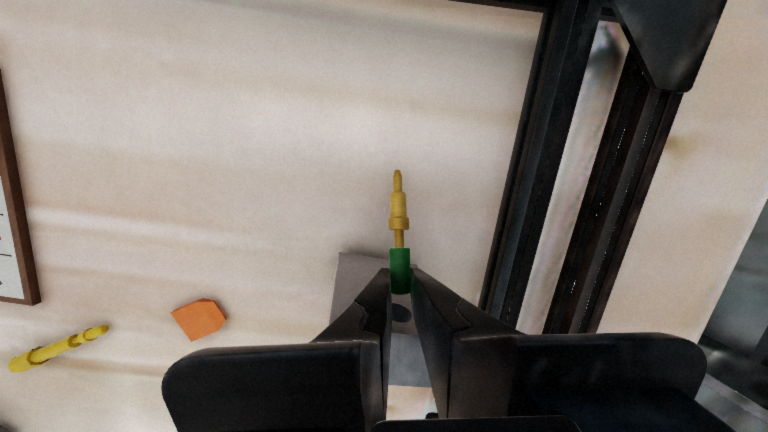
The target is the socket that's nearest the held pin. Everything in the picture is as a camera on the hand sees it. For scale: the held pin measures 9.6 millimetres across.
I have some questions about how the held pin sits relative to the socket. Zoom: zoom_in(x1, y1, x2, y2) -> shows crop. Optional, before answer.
zoom_in(340, 210, 490, 360)
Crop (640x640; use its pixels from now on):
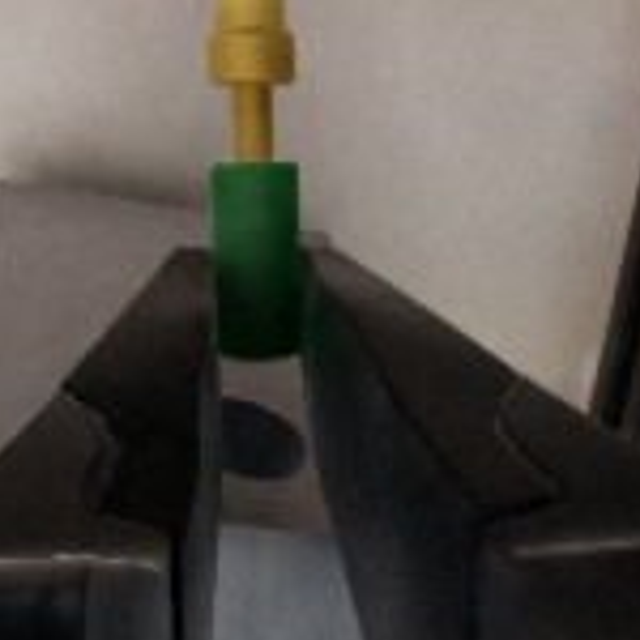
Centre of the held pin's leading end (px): (257, 350)
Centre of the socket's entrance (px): (246, 436)
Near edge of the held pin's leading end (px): (250, 362)
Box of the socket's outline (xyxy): [184, 397, 307, 480]
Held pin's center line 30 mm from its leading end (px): (250, 67)
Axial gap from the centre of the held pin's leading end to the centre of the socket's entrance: 11.7 mm
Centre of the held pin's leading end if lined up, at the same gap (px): (272, 343)
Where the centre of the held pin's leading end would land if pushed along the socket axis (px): (231, 446)
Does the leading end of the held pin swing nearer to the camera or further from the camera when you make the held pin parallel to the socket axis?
Further
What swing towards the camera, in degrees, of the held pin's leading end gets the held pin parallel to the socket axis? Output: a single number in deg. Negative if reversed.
-14
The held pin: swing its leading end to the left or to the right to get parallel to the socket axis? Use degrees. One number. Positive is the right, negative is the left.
-17
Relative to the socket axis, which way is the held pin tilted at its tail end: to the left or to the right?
Left
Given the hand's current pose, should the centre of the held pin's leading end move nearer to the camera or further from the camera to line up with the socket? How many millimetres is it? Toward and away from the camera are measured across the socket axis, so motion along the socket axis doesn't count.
Further, 2.5 mm
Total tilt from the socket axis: 22°
